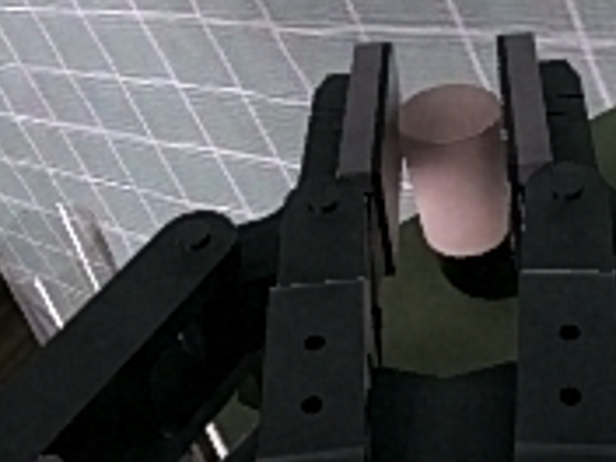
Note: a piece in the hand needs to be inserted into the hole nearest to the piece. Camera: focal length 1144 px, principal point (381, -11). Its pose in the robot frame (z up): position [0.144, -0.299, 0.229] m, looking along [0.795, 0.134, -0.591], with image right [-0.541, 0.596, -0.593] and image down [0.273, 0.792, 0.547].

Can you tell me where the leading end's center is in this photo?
(467, 230)
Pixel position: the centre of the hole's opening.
(496, 251)
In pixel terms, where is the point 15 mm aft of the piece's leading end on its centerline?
(456, 164)
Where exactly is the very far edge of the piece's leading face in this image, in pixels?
(463, 204)
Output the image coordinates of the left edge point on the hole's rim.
(438, 260)
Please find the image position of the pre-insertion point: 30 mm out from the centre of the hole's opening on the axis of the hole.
(480, 136)
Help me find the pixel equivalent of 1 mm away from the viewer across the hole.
4.1
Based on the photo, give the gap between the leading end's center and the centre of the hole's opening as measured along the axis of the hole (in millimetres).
4
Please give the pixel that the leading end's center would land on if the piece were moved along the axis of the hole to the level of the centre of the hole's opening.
(469, 244)
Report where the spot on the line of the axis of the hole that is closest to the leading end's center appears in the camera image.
(494, 237)
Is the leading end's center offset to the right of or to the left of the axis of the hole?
left
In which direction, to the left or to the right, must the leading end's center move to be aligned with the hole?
right
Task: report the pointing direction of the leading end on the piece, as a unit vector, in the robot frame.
[0.50, 0.86, 0.13]
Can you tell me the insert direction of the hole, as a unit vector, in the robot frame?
[0.60, 0.80, 0.00]
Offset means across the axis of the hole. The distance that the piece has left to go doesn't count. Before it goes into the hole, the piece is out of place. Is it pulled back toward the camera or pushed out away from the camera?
Pushed out
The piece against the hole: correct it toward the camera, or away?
toward the camera
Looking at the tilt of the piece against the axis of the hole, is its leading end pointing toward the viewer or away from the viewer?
toward
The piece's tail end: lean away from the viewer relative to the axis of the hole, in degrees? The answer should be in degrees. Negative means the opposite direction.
+10
